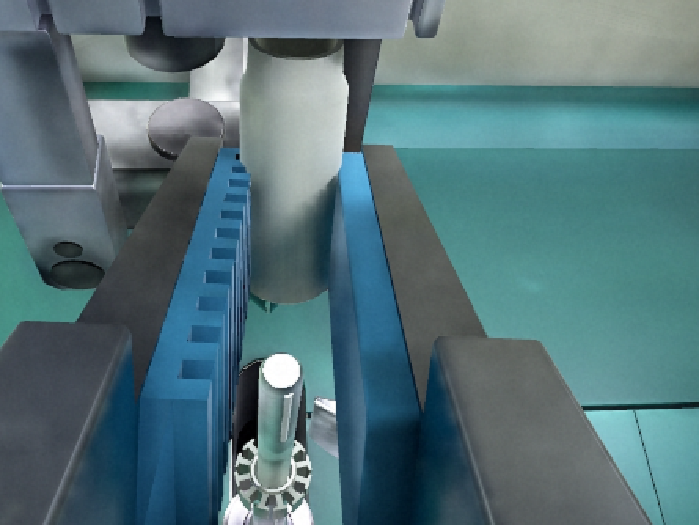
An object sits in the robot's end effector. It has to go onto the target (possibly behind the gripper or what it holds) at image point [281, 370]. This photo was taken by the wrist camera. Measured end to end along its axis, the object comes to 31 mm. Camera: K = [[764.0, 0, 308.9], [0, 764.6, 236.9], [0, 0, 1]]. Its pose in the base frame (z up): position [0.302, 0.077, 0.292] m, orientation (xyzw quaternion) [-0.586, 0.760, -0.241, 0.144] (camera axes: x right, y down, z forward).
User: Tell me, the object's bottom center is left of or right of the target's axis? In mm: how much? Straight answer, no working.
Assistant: 0.5 mm left
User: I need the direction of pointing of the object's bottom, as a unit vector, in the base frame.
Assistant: [-0.32, 0.08, -0.95]
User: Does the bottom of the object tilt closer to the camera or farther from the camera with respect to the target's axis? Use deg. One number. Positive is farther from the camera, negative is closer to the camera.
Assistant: -19
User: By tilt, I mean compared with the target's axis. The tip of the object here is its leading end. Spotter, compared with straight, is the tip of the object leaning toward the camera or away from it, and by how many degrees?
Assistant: Toward the camera, 19°
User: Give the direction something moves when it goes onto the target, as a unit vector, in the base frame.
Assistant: [0.00, 0.00, -1.00]
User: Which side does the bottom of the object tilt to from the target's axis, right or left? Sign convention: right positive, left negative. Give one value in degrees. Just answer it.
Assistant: 2
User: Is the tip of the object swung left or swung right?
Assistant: It's swung right.
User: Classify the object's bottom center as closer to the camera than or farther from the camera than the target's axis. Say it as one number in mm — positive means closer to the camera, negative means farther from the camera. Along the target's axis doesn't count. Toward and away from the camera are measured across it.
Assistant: 2.9
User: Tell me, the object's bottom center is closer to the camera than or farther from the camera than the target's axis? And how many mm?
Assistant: 2.9 mm closer
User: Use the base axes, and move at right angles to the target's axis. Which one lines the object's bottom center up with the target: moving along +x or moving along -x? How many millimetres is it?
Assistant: 2.6 mm +x
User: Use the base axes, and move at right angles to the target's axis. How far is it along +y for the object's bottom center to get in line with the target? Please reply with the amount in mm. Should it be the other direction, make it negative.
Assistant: -1.4
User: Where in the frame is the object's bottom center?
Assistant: (286, 275)
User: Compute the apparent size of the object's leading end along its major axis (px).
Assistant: 90
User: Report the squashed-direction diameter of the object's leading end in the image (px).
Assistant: 60
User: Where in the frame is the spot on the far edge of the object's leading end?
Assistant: (288, 246)
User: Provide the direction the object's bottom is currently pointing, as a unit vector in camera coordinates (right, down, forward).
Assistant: [-0.05, 0.78, 0.62]
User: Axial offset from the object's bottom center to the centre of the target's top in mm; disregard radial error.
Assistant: 36.4 mm
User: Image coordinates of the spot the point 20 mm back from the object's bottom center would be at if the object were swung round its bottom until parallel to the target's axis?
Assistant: (293, 176)
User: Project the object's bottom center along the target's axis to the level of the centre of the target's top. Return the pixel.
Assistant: (277, 386)
